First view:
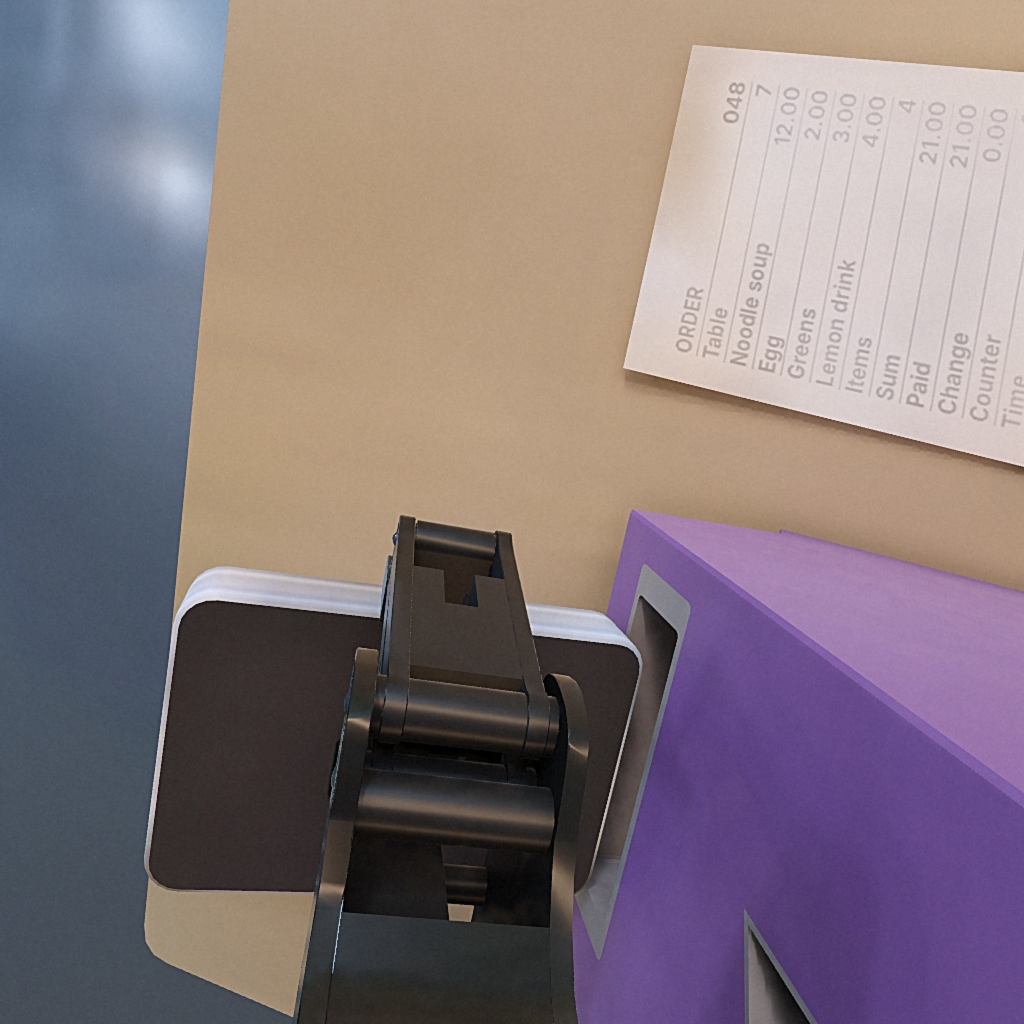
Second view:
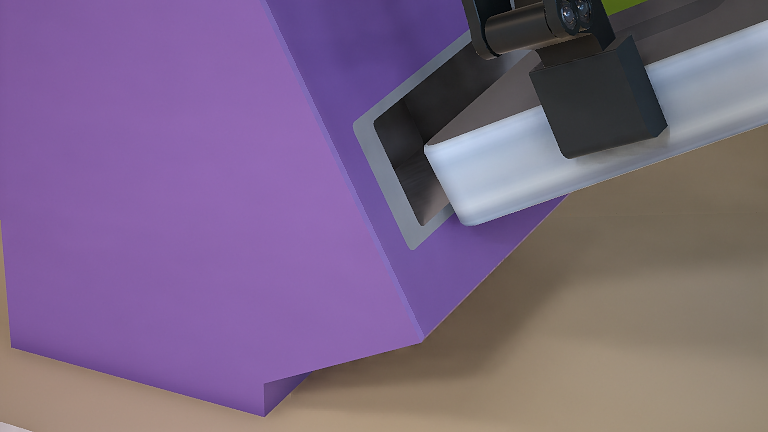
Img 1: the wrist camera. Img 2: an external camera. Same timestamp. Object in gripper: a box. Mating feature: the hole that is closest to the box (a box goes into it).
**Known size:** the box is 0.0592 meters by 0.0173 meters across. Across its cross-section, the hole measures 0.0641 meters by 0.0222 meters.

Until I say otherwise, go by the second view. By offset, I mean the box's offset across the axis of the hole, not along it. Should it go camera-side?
Yes.

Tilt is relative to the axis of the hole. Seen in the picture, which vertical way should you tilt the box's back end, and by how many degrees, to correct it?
Down, 3°

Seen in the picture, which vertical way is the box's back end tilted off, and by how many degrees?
Up, 3°

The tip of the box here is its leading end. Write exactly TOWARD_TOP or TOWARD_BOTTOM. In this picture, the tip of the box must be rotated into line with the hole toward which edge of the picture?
TOWARD_TOP

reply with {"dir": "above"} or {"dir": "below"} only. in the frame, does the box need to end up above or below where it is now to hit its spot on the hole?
{"dir": "above"}
